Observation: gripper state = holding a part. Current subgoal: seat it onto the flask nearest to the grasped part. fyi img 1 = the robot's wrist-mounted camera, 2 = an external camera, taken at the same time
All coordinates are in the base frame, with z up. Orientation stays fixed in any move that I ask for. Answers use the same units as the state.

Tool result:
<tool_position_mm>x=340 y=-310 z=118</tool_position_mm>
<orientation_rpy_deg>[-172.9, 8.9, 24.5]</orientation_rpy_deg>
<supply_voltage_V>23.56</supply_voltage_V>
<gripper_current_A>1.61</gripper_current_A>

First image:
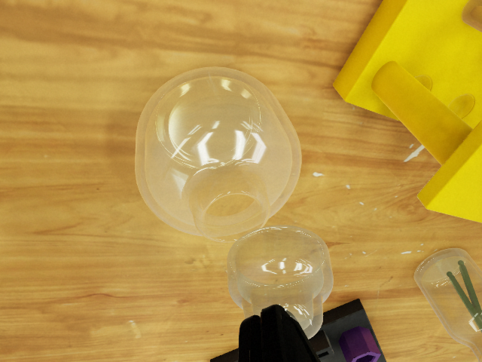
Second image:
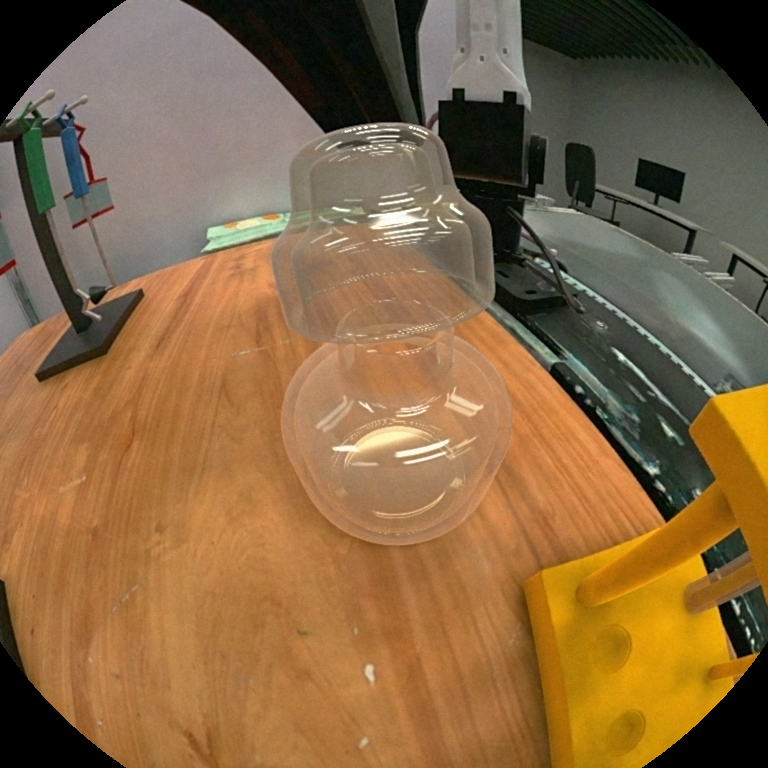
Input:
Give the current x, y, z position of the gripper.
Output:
x=340 y=-310 z=118

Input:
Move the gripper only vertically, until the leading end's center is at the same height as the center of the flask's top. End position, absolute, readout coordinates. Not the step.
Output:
x=340 y=-310 z=103

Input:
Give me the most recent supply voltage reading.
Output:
23.56 V

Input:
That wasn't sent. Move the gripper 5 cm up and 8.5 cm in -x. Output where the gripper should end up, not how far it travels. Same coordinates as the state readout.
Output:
x=255 y=-310 z=168
